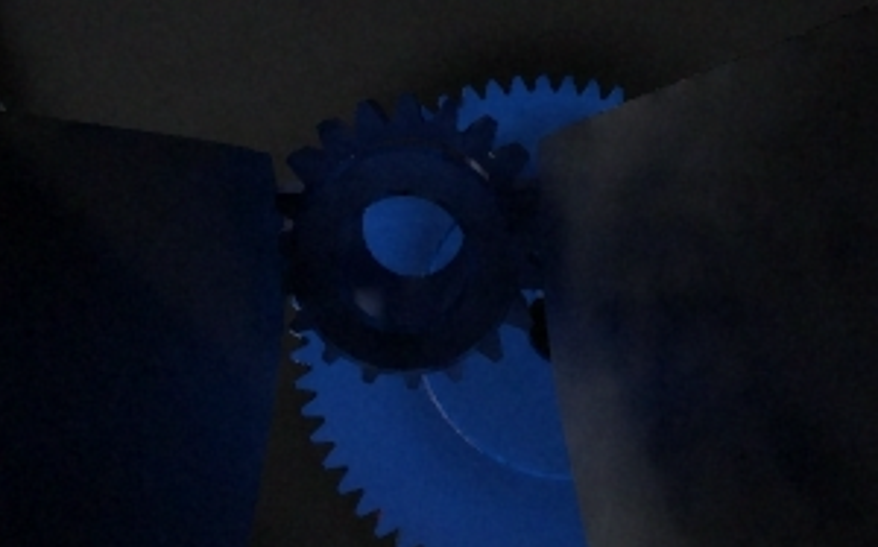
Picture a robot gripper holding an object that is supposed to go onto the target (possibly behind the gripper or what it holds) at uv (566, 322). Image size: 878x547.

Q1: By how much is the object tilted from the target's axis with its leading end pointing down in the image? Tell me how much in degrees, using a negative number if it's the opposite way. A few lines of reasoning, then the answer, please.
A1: Leading end at [413, 225]
20 mm back along its center line: [404, 260]
If it were straight, that would be at [424, 185]
The difference has a component of 74.5 px down in the image
At about 14.83 px/mm, that's 74.5 / 14.83 = 5.0 mm
Its back end leans asin(5.0 / 20) = 14° that way, so its leading end points up in the image
Final answer: -14
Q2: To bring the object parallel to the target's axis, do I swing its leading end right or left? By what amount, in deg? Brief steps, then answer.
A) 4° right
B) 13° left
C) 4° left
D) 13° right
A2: Leading end at [413, 225]
20 mm back along its center line: [404, 260]
If it were straight, that would be at [424, 185]
The difference has a component of 20.2 px left
At about 14.87 px/mm, that's 20.2 / 14.87 = 1.4 mm
Its back end leans asin(1.4 / 20) = 4° that way, so its leading end points right
Final answer: C
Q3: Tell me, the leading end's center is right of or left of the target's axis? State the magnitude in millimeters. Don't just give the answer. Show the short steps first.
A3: Leading end at [413, 225], target at [566, 322]
Gap along the axis ≈ 32.8 mm
Pushed straight on, it lands at [403, 264]
Its miss has a component of 161.9 px left
Scale that way ≈ 8.9 px/mm
Offset = 161.9 / 8.9 = 18.2 mm
Final answer: 18.2 mm left
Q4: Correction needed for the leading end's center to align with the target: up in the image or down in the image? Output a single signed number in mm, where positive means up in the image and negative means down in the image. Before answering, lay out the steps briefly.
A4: Leading end at [413, 225], target at [566, 322]
Gap along the axis ≈ 32.8 mm
Pushed straight on, it lands at [403, 264]
Its miss has a component of 57.8 px up in the image
Scale that way ≈ 9.03 px/mm
Offset = 57.8 / 9.03 = 6.4 mm
Final answer: -6.4
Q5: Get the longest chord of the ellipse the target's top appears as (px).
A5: 309
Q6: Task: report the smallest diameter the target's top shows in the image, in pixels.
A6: 294
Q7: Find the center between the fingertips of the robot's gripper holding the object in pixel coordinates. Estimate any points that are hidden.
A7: [398, 196]
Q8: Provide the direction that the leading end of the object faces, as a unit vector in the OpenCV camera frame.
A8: [0.04, 0.00, 1.00]
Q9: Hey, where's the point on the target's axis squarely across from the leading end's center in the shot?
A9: [631, 302]
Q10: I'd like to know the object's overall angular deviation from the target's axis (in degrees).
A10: 15
